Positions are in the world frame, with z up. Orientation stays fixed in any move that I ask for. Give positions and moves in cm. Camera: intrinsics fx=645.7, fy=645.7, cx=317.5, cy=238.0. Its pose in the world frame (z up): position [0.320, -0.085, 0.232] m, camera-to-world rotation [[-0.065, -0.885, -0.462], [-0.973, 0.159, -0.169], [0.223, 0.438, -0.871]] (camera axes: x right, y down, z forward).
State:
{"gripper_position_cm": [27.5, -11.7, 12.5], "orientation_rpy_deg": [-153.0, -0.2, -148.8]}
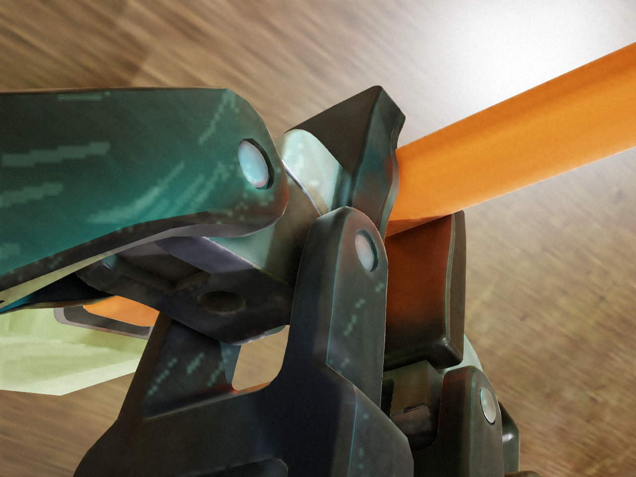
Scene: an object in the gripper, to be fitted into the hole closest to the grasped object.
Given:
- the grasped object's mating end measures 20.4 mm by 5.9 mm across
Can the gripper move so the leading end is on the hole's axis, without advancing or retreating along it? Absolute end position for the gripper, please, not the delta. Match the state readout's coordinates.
[27.5, -11.7, 12.5]
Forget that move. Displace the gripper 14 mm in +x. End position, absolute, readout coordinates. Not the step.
[28.9, -11.7, 12.5]
